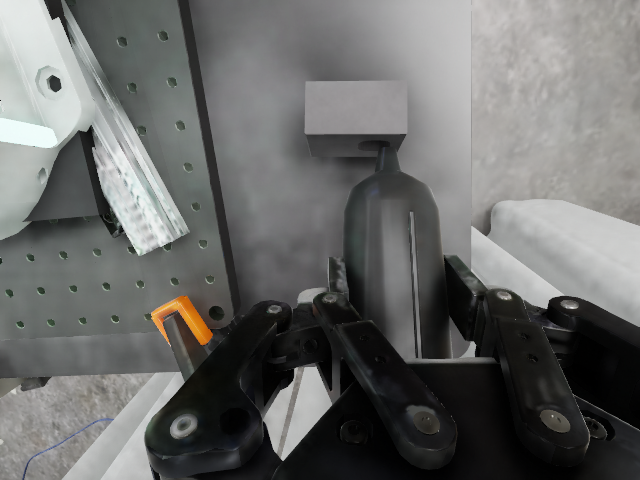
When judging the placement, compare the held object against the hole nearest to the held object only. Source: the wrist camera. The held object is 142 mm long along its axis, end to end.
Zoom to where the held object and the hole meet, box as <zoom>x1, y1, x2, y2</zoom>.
<zoom>300, 100, 450, 250</zoom>
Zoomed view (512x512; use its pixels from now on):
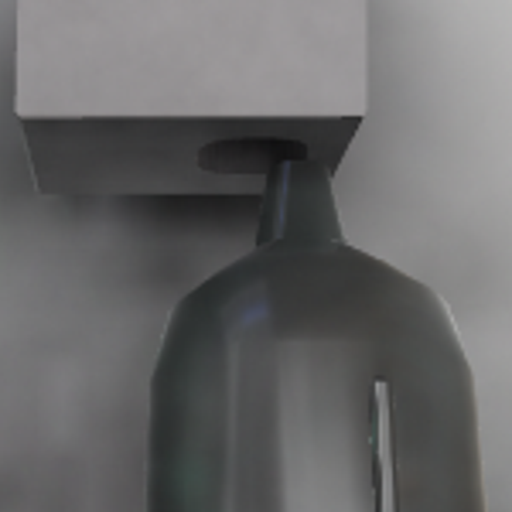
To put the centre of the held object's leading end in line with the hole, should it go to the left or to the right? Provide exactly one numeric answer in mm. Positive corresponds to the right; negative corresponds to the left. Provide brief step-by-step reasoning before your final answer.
Leading end at (296, 176), hole at (252, 157)
Gap along the axis ≈ 4.0 mm
Pushed straight in, it lands at (296, 151)
Its miss has a component of 44.1 px to the right
Scale that way ≈ 6.57 px/mm
Offset = 44.1 / 6.57 = 6.7 mm
Answer: -6.7
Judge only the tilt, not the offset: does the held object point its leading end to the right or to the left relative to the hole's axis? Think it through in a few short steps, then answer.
Leading end at (296, 176)
30 mm back along its center line: (302, 358)
If it were straight, that would be at (295, 370)
The difference has a component of 5.6 px to the right
At about 6.85 px/mm, that's 5.6 / 6.85 = 0.8 mm
Its back end leans asin(0.8 / 30) = 2° that way, so its leading end points to the left
Answer: Left
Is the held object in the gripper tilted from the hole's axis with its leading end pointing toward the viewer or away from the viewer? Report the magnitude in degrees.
Away, 13°
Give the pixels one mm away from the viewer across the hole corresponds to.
2.1
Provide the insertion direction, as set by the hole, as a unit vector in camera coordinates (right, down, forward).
[0.02, -1.00, 0.07]
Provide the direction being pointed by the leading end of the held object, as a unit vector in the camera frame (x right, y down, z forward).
[0.03, -0.96, 0.29]
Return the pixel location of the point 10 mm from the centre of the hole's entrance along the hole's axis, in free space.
(252, 220)
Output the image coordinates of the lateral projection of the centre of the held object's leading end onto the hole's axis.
(252, 182)
